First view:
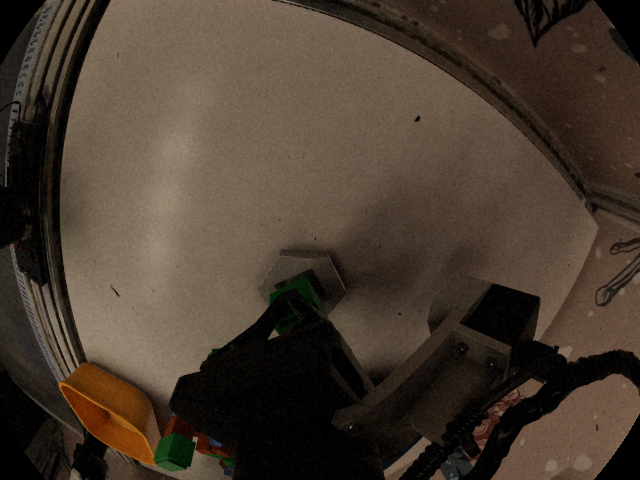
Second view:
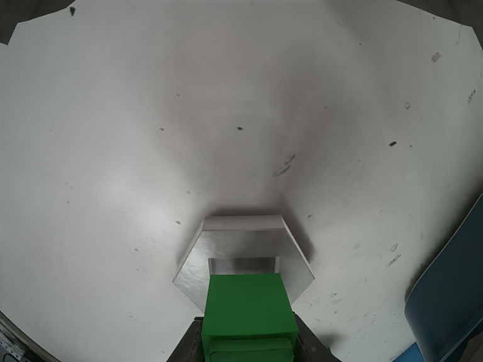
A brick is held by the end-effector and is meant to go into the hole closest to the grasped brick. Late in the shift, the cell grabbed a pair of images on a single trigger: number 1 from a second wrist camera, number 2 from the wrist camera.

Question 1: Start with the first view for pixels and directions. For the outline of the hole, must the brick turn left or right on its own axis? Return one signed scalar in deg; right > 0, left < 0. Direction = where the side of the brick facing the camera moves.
0
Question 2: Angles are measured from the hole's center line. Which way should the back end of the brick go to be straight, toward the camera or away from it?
Away from the camera, by 3°.
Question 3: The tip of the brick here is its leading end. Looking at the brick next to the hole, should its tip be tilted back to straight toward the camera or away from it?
Its tip should be tilted back toward the camera.
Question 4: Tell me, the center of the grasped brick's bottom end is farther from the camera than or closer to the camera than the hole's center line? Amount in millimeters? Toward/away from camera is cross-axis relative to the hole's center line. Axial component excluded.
farther, 2.5 mm
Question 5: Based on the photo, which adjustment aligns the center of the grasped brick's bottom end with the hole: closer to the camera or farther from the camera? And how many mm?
closer, 2.5 mm
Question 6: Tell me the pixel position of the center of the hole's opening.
(302, 292)
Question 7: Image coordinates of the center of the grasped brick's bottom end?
(297, 300)
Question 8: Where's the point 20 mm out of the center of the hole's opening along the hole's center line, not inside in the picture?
(302, 307)
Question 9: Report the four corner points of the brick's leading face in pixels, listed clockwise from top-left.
(269, 294), (306, 275), (323, 305), (289, 322)
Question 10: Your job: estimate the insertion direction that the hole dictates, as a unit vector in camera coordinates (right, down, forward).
[-0.07, -0.35, 0.93]
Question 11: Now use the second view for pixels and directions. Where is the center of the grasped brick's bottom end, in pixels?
(245, 300)
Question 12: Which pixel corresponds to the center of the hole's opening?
(244, 284)
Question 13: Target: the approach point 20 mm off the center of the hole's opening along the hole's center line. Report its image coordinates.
(245, 314)
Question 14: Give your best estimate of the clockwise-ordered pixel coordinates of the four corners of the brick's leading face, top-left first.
(210, 274), (280, 272), (276, 322), (214, 323)
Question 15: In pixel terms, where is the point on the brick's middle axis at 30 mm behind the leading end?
(248, 346)
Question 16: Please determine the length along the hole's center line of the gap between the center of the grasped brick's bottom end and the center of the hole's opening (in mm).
7.4 mm
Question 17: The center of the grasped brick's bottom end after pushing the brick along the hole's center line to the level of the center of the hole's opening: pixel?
(245, 290)
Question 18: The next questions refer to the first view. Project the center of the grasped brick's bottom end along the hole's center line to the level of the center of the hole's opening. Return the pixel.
(297, 295)
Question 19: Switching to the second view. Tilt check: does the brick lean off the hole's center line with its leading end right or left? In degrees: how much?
left, 1°
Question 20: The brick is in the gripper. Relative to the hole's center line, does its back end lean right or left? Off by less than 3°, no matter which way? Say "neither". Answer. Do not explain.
neither
